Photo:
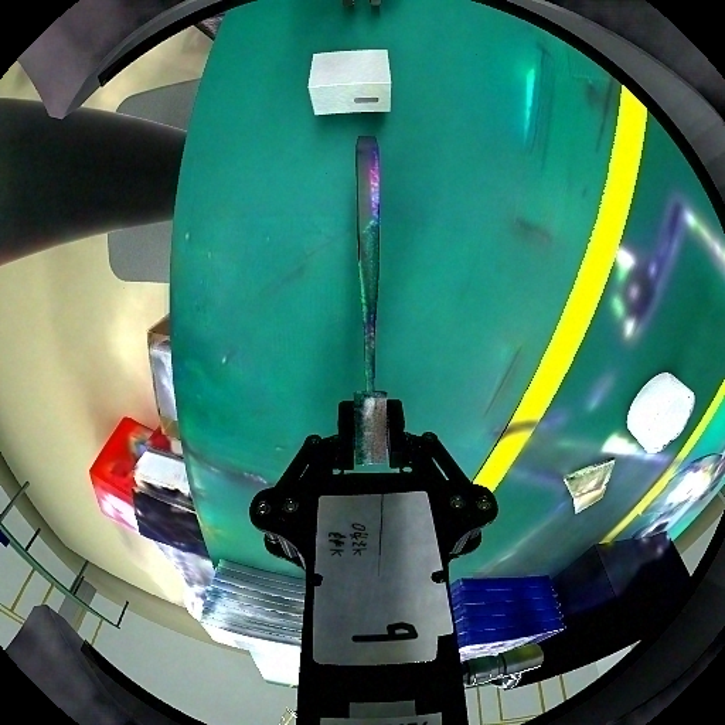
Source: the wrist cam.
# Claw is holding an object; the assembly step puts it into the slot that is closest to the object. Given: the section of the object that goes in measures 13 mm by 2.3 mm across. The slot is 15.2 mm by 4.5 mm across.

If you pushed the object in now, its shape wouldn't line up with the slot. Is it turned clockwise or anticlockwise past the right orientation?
It's turned clockwise past it.
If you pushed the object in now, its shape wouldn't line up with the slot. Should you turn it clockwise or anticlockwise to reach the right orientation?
Turn it anticlockwise.
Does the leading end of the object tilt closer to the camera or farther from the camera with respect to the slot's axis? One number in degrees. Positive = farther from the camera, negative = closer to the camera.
-10
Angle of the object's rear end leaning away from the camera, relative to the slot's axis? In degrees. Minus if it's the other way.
10
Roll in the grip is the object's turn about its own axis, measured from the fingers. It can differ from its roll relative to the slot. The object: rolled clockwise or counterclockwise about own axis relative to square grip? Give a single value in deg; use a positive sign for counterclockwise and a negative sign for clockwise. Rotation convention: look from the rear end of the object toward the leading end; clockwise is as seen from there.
-6
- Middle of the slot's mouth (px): (366, 100)
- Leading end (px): (366, 136)
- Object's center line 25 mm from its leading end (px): (367, 173)
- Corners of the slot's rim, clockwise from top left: (353, 98), (378, 97), (378, 102), (354, 103)
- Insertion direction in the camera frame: [-0.01, -1.00, 0.06]
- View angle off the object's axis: 56 deg
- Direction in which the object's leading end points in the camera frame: [-0.01, -0.99, -0.12]
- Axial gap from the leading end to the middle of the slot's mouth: 35.2 mm
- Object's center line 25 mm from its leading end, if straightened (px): (367, 168)
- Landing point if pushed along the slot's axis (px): (365, 100)
